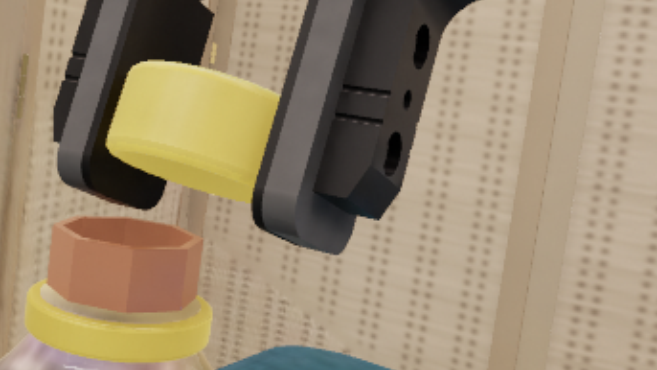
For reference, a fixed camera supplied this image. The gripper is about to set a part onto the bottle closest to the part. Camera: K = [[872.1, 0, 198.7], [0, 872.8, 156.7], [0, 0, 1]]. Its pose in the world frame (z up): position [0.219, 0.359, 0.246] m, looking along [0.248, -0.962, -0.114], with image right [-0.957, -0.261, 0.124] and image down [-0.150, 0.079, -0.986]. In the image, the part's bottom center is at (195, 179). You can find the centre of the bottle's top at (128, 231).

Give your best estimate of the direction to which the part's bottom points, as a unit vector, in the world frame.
[0.11, 0.29, -0.95]
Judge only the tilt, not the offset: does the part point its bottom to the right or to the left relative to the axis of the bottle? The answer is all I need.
Left
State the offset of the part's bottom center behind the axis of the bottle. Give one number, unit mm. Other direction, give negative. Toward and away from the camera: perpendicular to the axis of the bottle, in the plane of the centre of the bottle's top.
-6.8
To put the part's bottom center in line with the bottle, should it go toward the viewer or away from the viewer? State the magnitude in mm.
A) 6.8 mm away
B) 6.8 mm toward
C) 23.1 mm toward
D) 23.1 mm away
A
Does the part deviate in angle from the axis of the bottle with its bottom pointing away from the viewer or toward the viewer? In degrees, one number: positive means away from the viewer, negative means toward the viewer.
-15
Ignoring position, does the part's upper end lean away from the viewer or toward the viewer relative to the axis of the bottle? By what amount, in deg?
15° away
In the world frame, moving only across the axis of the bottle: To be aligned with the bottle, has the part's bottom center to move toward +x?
Yes
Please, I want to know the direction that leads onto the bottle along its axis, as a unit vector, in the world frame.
[0.00, 0.00, -1.00]
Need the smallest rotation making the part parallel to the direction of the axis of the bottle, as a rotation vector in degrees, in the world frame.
[-17, 6, 0]
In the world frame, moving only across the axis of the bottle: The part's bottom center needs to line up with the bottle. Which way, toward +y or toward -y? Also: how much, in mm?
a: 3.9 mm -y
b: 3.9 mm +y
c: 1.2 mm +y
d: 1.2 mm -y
a
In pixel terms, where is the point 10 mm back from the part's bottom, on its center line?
(215, 117)
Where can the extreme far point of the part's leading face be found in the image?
(187, 187)
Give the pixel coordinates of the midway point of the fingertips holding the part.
(208, 174)
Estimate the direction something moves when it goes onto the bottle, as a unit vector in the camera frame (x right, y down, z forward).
[-0.12, 0.99, 0.11]
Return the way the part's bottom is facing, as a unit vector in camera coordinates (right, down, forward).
[-0.30, 0.94, -0.15]
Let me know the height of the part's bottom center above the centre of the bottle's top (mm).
10.6
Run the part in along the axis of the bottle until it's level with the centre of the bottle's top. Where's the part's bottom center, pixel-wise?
(187, 247)
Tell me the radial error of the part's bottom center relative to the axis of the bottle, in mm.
11.6
